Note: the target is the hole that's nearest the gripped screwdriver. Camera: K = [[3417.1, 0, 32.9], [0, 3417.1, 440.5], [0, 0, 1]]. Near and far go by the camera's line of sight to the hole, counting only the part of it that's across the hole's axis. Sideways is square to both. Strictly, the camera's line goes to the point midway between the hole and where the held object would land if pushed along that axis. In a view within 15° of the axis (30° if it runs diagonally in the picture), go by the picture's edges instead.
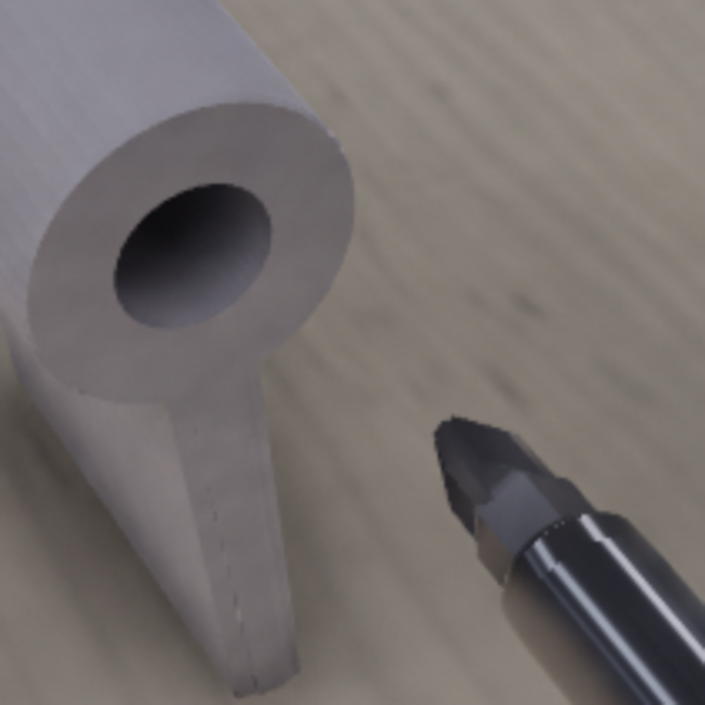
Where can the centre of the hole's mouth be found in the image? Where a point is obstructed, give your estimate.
[193, 257]
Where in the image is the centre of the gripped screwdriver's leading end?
[449, 430]
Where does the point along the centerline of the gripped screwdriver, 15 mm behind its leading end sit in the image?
[568, 573]
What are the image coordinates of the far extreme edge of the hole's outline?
[232, 304]
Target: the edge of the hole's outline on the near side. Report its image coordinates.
[153, 208]
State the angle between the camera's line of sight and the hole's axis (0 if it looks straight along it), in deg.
45
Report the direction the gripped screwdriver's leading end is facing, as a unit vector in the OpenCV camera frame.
[-0.41, -0.59, 0.70]
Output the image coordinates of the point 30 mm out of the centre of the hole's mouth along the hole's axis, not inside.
[394, 515]
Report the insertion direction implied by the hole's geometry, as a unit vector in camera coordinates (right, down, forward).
[-0.40, -0.59, 0.70]
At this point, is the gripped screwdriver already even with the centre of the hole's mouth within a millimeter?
no
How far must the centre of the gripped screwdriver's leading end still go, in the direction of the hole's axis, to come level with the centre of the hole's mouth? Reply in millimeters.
27.8 mm
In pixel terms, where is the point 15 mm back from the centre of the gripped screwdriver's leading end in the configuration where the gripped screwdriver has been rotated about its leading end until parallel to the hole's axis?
[567, 573]
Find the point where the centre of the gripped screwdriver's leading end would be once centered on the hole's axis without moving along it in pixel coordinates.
[378, 495]
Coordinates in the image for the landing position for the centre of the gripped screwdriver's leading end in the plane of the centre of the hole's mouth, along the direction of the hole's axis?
[258, 196]
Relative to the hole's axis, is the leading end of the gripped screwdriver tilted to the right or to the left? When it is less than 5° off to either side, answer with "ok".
ok
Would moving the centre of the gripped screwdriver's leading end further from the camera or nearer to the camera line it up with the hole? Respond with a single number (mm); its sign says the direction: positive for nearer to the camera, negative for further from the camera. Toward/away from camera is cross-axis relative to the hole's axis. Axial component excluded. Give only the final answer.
-0.7
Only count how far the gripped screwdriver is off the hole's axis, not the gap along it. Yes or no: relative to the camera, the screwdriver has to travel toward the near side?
No
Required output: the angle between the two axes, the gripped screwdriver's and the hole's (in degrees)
0
